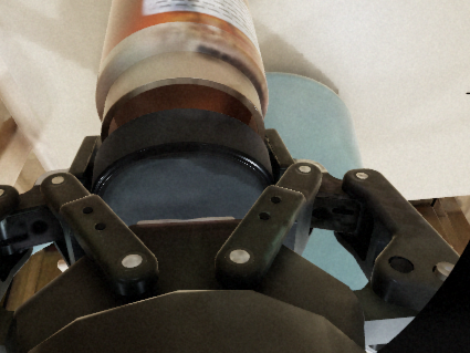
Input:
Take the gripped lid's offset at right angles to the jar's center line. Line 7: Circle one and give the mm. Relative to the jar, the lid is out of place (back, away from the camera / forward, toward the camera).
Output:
Back, away from the camera, 15.0 mm
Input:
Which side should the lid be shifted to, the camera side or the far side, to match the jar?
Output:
The camera side, 15.0 mm.
